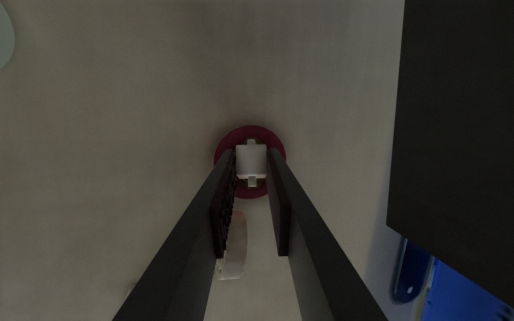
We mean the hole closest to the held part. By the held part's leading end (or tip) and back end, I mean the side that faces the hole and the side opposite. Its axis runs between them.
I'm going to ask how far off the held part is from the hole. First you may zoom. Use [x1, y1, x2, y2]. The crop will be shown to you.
[210, 100, 310, 200]
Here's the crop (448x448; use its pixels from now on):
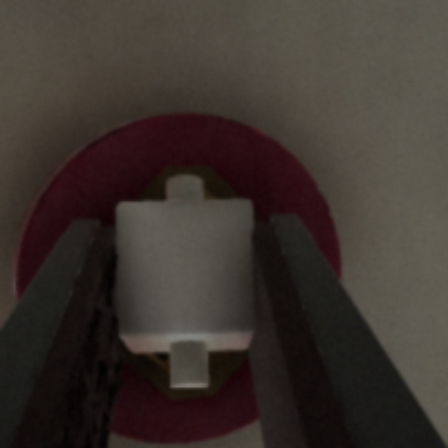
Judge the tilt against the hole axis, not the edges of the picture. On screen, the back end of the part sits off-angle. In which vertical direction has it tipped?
Up
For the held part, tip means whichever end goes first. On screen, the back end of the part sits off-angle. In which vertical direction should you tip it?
Down
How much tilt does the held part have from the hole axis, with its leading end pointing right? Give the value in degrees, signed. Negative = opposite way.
14
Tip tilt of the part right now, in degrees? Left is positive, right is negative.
-14°
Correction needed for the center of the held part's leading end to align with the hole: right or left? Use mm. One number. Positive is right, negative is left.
2.2
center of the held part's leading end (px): (188, 293)
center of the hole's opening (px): (190, 285)
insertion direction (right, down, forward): [-0.29, -0.16, 0.94]
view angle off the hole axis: 18°
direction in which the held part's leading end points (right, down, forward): [-0.01, 0.24, 0.97]
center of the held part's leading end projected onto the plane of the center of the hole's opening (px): (176, 285)
